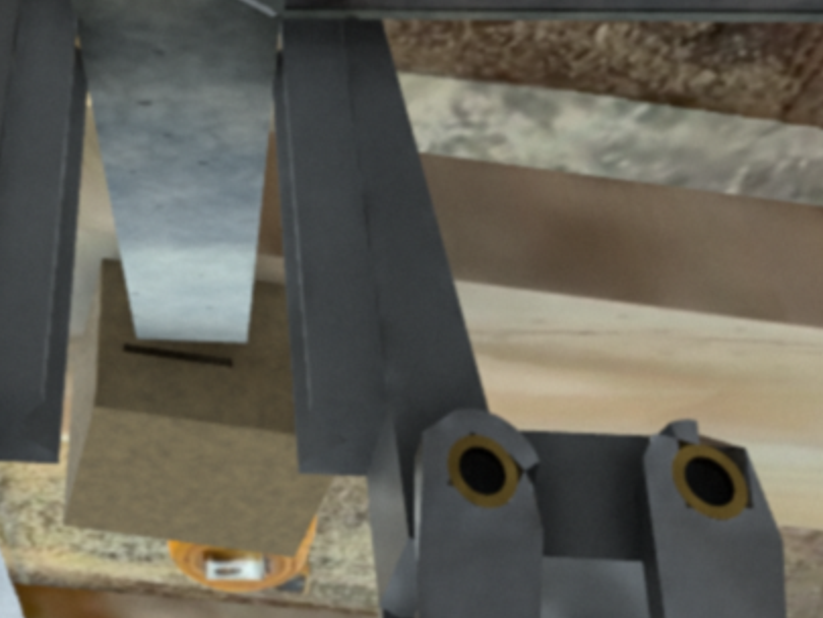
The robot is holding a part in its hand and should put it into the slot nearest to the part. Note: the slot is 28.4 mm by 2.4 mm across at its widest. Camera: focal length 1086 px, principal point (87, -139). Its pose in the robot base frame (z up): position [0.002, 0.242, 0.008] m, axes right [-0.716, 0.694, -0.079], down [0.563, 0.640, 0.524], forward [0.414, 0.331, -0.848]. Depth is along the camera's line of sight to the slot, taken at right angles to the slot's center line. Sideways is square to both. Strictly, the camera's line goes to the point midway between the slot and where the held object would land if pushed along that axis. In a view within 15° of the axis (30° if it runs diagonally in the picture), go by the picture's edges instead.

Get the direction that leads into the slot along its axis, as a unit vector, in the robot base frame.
[0.79, 0.61, 0.00]
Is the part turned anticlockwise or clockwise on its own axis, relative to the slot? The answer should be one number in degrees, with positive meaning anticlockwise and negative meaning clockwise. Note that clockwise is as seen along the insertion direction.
0.6
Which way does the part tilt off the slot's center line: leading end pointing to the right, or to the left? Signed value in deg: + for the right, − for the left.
5.4
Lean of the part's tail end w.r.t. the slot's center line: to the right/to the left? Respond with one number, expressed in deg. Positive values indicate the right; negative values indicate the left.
-5.4
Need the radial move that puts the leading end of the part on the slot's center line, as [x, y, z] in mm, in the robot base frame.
[1.1, -1.5, -0.2]
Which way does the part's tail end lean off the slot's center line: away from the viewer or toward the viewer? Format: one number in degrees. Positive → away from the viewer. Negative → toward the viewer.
-23.4
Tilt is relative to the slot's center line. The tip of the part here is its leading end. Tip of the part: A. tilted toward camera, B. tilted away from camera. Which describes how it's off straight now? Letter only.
B
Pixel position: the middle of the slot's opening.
(177, 355)
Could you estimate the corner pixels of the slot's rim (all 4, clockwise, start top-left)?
(123, 343), (232, 358), (232, 367), (123, 351)
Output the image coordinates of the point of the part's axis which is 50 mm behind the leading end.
(188, 275)
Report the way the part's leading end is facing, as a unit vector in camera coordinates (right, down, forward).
[0.09, 0.61, 0.79]
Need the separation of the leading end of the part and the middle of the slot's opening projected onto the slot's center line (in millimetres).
8.5 mm
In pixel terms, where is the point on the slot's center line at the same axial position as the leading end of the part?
(184, 335)
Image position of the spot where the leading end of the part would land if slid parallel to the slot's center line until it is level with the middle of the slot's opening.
(184, 357)
